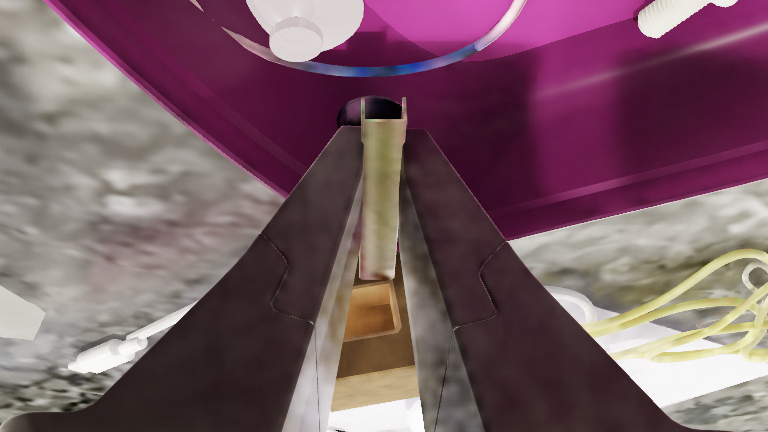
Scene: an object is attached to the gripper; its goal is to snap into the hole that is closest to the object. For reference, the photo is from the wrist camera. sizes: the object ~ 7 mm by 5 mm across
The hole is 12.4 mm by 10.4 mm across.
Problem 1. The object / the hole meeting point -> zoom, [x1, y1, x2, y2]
[270, 190, 460, 380]
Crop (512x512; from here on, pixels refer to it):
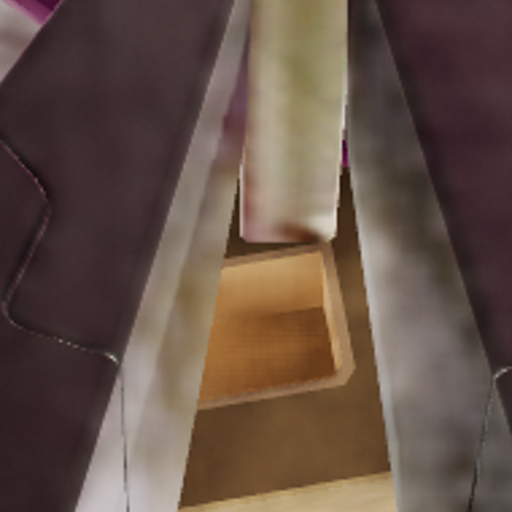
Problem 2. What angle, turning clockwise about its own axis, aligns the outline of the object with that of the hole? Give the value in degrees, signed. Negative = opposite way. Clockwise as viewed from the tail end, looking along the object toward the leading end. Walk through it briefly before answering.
Across its leading end, its midline runs from (240, 212) to (334, 212)
Matched to the hole, that would run from (240, 218) to (333, 206)
So it's rolled about 9° clockwise
=> -9
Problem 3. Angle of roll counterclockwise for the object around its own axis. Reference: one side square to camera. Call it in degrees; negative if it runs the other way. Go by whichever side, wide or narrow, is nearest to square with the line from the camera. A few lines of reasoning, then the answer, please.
Across its leading end, its midline runs from (240, 212) to (334, 212)
Square to the camera, that would run from (240, 210) to (334, 214)
So it's rolled about 3° counterclockwise
=> 3
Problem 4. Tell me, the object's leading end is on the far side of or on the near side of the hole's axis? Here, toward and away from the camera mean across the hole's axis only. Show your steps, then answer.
Leading end at (287, 212), hole at (252, 326)
Gap along the axis ≈ 7.6 mm
Pushed straight in, it lands at (290, 255)
Its miss has a component of 66.9 px to the far side
Scale that way ≈ 11.97 px/mm
Offset = 66.9 / 11.97 = 5.6 mm
=> Far side
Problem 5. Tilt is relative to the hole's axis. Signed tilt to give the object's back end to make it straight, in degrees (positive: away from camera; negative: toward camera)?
-4°
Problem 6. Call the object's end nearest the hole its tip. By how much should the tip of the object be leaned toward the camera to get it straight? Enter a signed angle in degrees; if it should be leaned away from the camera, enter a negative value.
-4°
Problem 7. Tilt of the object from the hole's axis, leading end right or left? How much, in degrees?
Left, 4 degrees
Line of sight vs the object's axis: 31 degrees
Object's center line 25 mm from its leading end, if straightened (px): (274, 45)
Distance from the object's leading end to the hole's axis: 6.6 mm
